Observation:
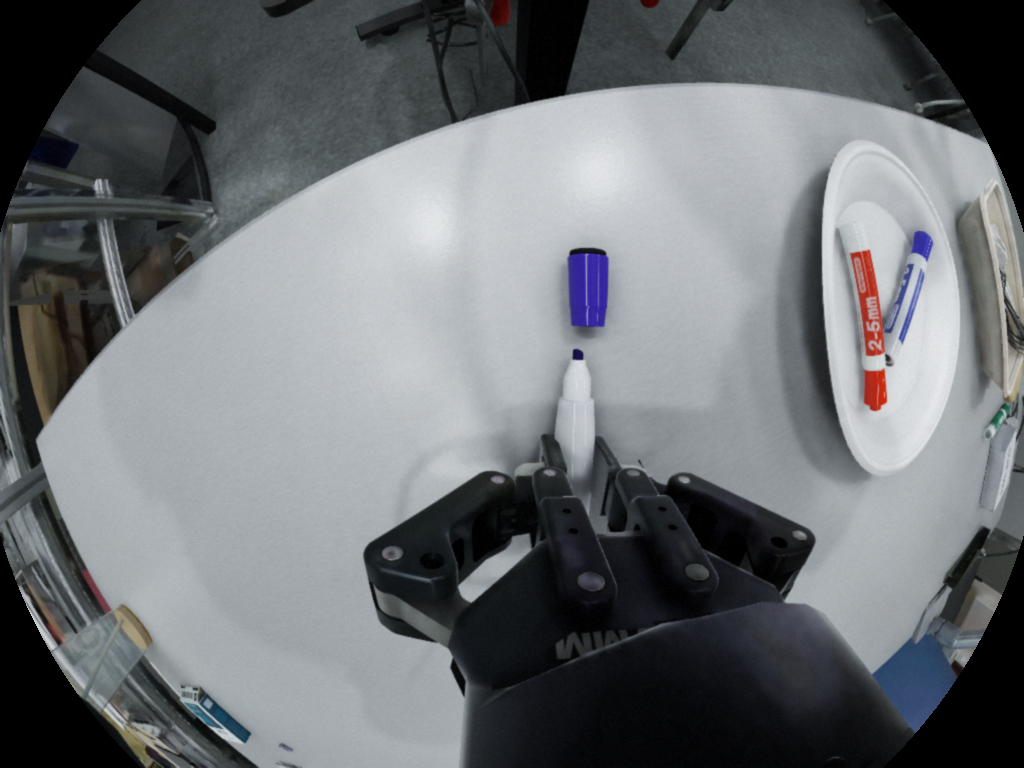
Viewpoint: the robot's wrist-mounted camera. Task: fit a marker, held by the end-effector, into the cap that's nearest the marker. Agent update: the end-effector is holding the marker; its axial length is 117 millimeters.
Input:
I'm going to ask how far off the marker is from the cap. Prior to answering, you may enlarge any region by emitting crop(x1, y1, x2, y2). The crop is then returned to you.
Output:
crop(530, 290, 650, 410)
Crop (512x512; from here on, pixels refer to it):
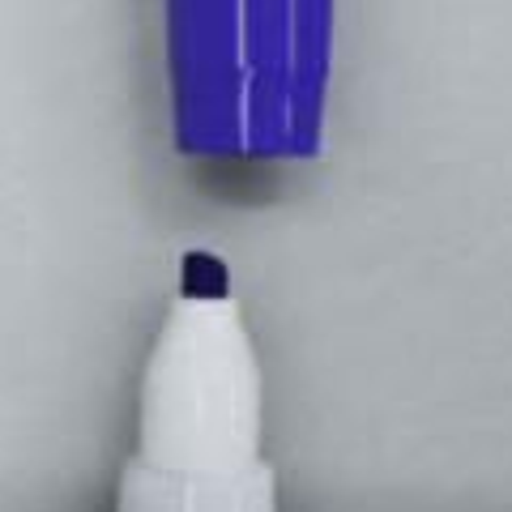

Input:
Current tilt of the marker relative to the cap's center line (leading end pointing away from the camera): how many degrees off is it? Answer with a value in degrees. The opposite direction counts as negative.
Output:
0.6

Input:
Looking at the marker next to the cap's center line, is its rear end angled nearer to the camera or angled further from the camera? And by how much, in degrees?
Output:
nearer, 0.6°

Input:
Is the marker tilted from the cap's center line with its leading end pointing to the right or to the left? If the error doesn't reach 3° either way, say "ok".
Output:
ok

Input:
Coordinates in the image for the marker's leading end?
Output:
(201, 251)

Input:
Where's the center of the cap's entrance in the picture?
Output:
(246, 155)

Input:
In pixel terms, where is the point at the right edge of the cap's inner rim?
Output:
(308, 157)

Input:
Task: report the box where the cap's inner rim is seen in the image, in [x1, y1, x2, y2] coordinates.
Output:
[183, 153, 308, 157]

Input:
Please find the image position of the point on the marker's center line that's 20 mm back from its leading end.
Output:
(194, 448)

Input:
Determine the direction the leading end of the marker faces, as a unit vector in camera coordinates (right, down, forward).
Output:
[0.02, -0.99, -0.14]

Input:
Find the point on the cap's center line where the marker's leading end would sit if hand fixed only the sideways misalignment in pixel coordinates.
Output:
(244, 252)

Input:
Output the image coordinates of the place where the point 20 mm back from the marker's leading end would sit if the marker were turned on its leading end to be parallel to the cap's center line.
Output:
(196, 448)

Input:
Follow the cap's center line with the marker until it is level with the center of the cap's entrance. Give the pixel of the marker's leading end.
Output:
(203, 154)

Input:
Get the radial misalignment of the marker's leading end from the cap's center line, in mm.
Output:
4.3 mm
